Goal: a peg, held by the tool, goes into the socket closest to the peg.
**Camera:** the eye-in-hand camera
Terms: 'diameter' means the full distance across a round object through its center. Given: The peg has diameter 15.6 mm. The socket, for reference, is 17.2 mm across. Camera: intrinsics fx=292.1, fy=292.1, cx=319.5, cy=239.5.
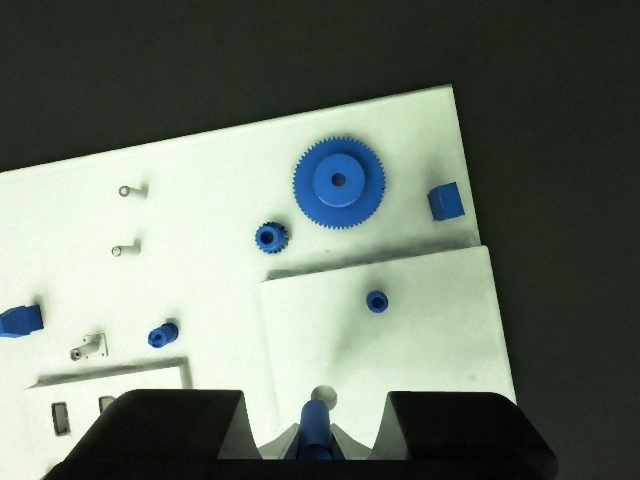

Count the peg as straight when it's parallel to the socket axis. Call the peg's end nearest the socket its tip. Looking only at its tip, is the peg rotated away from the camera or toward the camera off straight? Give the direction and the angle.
Away from the camera, 9°

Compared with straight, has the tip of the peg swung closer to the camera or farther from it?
farther

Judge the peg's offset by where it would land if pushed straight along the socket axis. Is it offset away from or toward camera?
Toward

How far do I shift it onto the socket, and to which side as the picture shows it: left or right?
4.2 mm to the right

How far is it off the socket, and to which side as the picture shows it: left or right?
4.2 mm to the left

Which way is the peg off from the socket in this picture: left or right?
left

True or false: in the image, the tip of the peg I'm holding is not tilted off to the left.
False

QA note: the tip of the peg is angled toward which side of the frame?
Left
